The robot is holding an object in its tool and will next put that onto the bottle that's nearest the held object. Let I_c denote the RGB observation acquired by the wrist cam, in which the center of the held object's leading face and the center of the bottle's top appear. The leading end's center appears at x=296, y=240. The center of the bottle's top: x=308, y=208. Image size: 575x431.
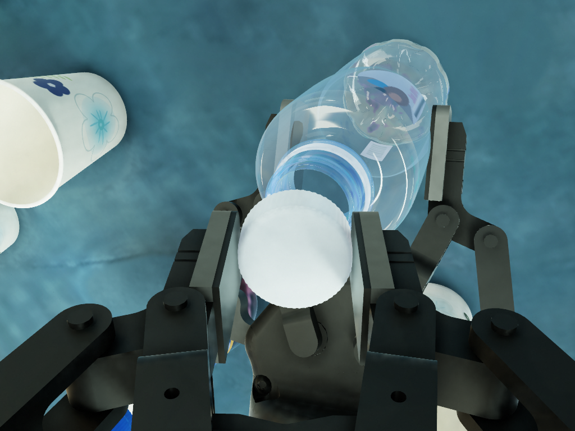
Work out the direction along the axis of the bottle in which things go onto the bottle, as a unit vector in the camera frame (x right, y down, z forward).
[0.30, -0.37, 0.88]
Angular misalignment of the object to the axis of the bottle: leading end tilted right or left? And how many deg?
15.1° left
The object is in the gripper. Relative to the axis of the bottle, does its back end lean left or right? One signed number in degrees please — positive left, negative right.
-15.1
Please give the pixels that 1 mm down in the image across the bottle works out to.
3.1
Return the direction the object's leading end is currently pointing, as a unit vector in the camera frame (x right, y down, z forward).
[0.04, -0.41, 0.91]
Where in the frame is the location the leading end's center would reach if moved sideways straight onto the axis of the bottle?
x=297, y=223
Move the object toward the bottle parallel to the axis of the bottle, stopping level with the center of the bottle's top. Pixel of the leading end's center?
x=307, y=225
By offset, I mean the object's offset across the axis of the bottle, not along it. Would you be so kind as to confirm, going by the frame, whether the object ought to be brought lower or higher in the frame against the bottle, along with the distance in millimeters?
Higher, 5.6 mm
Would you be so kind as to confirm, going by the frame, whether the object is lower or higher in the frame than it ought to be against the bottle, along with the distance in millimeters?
Lower, 5.6 mm
